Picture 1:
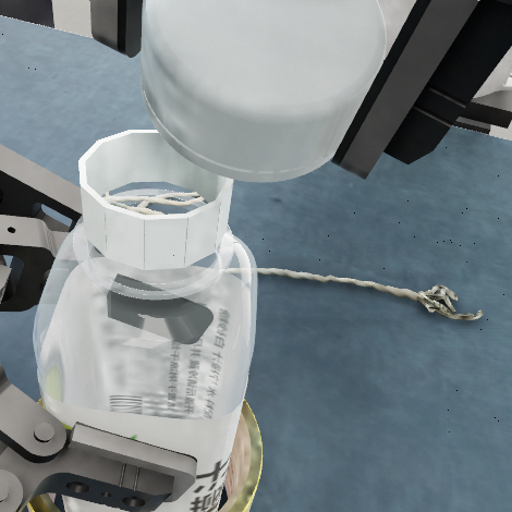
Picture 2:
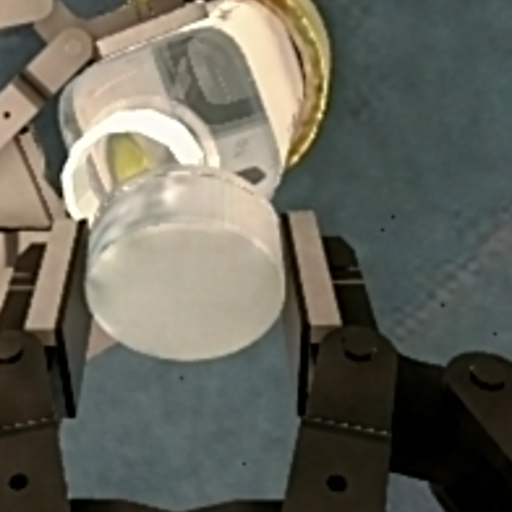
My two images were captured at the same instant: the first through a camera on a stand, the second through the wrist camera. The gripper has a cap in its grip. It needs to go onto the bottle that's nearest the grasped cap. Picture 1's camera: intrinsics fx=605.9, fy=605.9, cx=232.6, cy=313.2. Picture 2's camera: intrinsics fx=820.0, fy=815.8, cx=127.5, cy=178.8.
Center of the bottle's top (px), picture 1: (156, 170)
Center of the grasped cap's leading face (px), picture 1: (250, 89)
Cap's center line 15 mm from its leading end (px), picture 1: (265, 26)
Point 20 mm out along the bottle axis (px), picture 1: (159, 87)
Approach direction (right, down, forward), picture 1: [-0.12, 0.67, 0.74]
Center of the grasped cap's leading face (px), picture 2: (184, 237)
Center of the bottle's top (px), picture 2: (128, 190)
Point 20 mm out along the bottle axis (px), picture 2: (106, 218)
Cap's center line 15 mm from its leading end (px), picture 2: (184, 286)
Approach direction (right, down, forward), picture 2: [0.26, -0.31, 0.92]
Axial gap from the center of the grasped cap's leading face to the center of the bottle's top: 26.2 mm
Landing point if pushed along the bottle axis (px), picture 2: (205, 197)
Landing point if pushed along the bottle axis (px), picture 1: (233, 201)
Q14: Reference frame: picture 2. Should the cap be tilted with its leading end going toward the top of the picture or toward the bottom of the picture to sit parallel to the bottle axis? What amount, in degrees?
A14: Down, 19 degrees
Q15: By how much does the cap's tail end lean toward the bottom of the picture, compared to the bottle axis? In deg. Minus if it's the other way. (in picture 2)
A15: 19
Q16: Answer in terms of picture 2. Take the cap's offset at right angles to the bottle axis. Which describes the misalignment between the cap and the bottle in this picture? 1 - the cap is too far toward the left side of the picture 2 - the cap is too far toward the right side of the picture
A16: 2
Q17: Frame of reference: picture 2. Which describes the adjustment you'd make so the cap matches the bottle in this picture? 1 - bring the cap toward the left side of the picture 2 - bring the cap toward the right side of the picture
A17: 1
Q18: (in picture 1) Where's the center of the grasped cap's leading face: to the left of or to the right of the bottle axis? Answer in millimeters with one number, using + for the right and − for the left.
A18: 17.6
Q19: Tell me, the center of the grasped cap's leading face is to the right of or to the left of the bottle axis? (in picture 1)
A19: Right
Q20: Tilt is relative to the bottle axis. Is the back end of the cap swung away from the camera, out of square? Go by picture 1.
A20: No
